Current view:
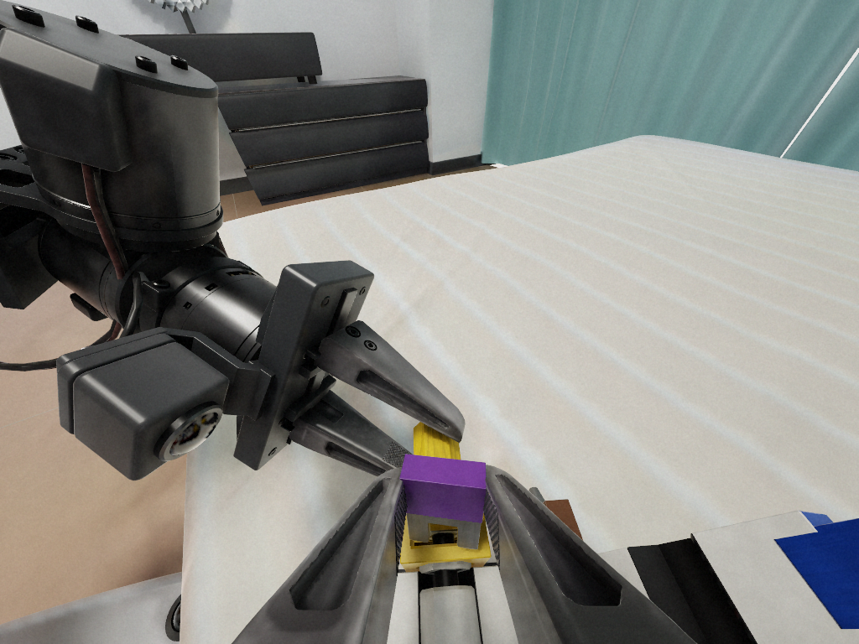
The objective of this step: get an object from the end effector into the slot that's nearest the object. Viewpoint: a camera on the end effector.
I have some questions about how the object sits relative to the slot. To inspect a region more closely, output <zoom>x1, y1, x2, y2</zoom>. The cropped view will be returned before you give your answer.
<zoom>390, 450, 520, 580</zoom>
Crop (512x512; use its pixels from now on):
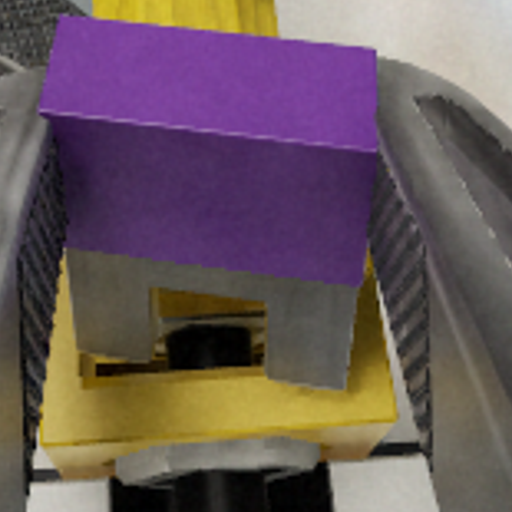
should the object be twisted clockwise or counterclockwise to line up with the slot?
counterclockwise
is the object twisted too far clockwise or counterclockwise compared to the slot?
clockwise
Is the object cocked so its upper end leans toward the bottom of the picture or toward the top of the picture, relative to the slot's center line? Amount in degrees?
14 degrees up
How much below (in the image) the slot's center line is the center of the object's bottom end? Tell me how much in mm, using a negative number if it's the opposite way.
+2.2
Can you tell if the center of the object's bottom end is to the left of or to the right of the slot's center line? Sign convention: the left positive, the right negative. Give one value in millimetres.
+0.3
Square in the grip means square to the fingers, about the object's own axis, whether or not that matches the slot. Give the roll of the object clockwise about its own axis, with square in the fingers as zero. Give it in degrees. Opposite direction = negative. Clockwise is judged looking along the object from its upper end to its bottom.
+8
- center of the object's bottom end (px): (210, 362)
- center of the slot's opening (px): (212, 334)
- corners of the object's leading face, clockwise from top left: (91, 328), (334, 362), (335, 398), (86, 361)
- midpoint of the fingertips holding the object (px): (205, 134)
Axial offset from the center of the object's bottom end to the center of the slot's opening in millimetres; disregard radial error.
Hard to tell from nearly end-on: roughly 0 to 9 mm. A look from the side would help.
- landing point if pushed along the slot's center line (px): (210, 364)
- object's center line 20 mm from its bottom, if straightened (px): (213, 315)
